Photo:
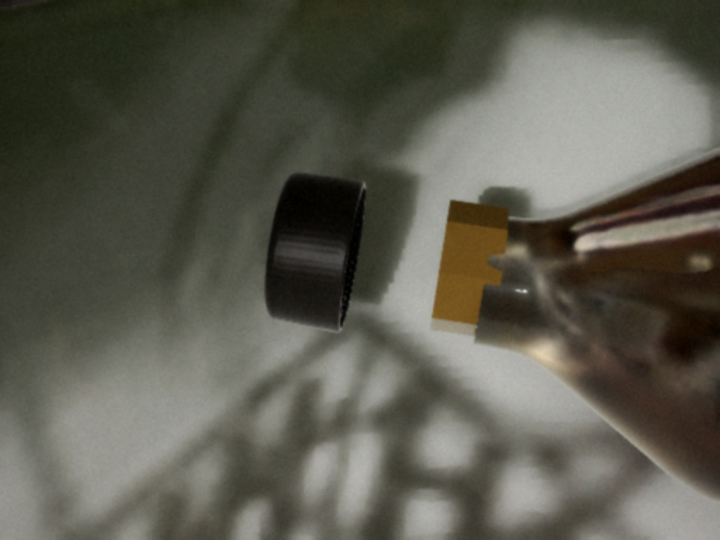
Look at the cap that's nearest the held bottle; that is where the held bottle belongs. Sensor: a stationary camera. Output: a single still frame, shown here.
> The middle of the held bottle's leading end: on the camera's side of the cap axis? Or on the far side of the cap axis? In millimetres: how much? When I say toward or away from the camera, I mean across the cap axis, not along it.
Can't tell exactly from this view: somewhere between 12.0 mm to the camera's side and 2.0 mm to the far side. A closer look or another angle would help.
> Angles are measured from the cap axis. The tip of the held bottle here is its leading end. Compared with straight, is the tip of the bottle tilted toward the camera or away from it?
The tip is tilted 2° away from the camera.
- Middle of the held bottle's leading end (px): [439, 264]
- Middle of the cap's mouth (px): [351, 257]
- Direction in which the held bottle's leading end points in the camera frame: [-0.98, -0.15, 0.11]
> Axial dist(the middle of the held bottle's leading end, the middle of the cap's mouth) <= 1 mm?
No
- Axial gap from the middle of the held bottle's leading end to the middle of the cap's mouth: 17.5 mm
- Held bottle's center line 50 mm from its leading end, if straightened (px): [696, 306]
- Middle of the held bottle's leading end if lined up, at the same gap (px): [437, 271]
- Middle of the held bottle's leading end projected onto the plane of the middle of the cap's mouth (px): [351, 250]
